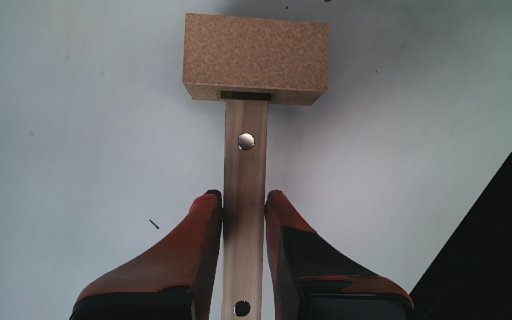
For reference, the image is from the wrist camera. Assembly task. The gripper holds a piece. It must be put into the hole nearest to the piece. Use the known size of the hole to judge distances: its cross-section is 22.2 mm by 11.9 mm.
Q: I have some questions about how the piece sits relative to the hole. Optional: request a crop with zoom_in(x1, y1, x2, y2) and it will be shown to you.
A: zoom_in(160, 20, 380, 240)
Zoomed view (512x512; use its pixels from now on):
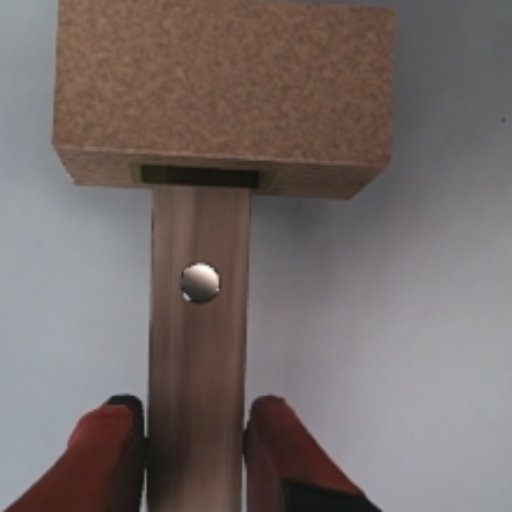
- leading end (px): [201, 187]
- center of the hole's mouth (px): [202, 177]
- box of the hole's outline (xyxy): [138, 164, 268, 188]
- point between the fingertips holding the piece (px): [196, 437]
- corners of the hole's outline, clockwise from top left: [138, 164], [268, 171], [258, 188], [141, 182]
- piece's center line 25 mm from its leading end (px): [197, 321]
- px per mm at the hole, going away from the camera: 1.5
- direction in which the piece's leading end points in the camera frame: [0.03, -1.00, -0.08]
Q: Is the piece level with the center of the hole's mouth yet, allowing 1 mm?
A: yes
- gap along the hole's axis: 1 mm
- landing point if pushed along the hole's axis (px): [201, 182]
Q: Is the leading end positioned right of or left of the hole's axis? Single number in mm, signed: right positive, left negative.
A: 0
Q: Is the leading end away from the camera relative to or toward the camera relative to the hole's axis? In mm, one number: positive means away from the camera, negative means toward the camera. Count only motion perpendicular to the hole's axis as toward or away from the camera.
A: +3
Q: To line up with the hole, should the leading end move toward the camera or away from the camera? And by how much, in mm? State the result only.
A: 3 mm toward
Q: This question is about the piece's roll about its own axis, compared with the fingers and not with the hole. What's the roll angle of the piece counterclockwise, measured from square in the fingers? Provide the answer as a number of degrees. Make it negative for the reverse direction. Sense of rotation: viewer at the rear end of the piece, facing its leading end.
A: -7
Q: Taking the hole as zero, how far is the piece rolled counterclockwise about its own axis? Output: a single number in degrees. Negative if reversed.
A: -6
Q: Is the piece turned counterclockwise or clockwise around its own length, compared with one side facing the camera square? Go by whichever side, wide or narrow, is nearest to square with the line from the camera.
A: clockwise
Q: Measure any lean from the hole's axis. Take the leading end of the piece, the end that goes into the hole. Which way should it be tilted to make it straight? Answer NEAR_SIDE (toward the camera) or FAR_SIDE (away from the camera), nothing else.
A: FAR_SIDE
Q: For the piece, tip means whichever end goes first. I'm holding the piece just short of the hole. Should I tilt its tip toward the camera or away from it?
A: Away from the camera.
